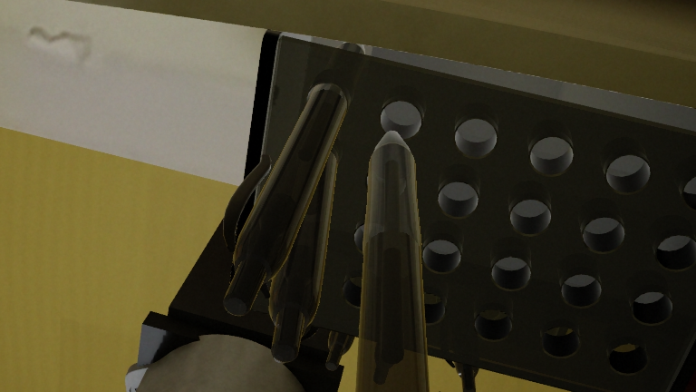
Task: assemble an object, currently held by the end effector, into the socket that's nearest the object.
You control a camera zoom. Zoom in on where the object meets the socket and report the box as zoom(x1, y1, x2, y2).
zoom(300, 50, 470, 220)
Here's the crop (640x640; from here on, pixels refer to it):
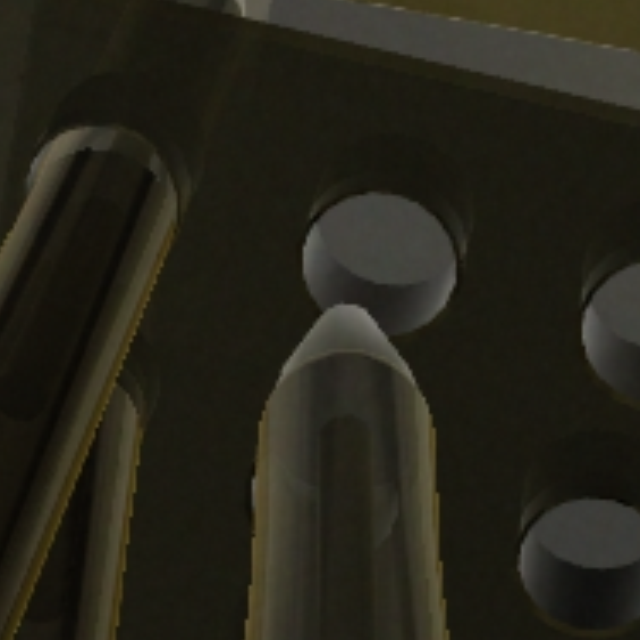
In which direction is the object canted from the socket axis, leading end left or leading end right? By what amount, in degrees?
left, 6 degrees
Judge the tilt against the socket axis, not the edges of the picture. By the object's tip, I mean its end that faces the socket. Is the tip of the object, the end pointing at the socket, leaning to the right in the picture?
No
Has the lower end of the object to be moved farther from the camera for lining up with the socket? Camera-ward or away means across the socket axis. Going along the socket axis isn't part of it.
yes
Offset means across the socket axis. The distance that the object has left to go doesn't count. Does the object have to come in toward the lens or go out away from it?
out
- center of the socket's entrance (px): (378, 267)
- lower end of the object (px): (345, 324)
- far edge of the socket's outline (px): (360, 336)
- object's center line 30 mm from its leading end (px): (346, 538)
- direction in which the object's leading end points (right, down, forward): [0.05, -0.46, 0.89]
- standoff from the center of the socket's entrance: 19.5 mm
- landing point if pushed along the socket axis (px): (375, 217)
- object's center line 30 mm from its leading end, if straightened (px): (288, 532)
